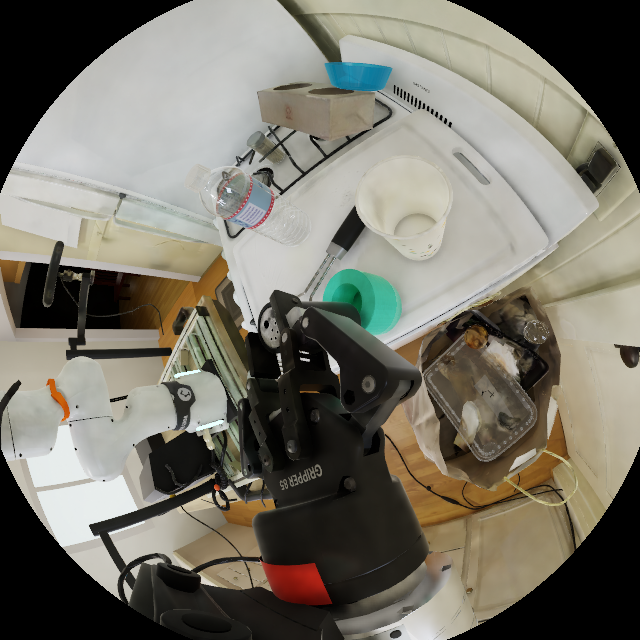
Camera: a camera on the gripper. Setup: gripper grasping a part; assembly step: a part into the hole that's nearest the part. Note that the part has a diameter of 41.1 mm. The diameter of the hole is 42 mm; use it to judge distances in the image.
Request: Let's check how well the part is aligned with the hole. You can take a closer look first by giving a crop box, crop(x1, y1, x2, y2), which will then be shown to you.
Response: crop(210, 240, 380, 410)
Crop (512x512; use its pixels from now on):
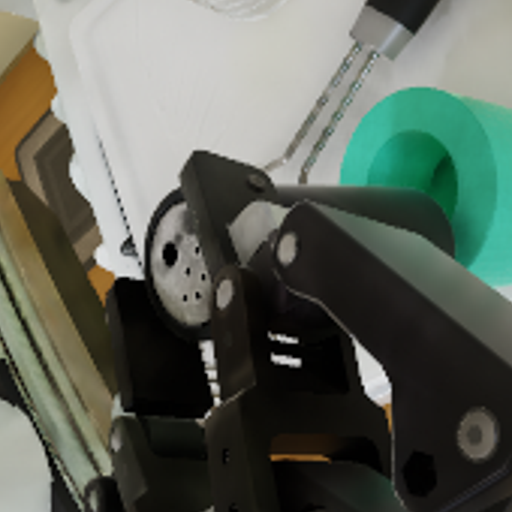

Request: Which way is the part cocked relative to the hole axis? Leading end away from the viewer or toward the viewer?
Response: away

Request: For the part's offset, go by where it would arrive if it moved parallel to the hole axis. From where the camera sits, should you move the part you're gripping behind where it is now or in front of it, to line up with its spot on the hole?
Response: Behind

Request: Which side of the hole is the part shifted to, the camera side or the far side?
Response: The camera side, 4.2 mm.

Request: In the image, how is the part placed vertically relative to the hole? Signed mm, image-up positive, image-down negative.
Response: -19.4 mm

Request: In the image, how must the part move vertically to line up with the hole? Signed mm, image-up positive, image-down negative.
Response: +19.4 mm

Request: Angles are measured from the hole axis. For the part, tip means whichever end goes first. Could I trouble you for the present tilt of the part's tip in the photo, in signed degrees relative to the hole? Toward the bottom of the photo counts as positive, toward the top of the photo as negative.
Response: -2°

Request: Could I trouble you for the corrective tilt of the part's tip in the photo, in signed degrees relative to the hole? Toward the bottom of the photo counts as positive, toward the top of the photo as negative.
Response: +2°
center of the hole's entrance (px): [409, 190]
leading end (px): [404, 247]
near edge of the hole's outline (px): [457, 190]
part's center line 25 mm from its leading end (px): [359, 251]
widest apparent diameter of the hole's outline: 121 px
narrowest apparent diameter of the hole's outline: 92 px
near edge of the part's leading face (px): [457, 250]
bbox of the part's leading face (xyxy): [356, 187, 457, 307]
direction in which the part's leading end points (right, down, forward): [0.63, -0.04, 0.77]
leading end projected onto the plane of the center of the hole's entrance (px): [416, 247]
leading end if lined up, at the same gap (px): [397, 189]
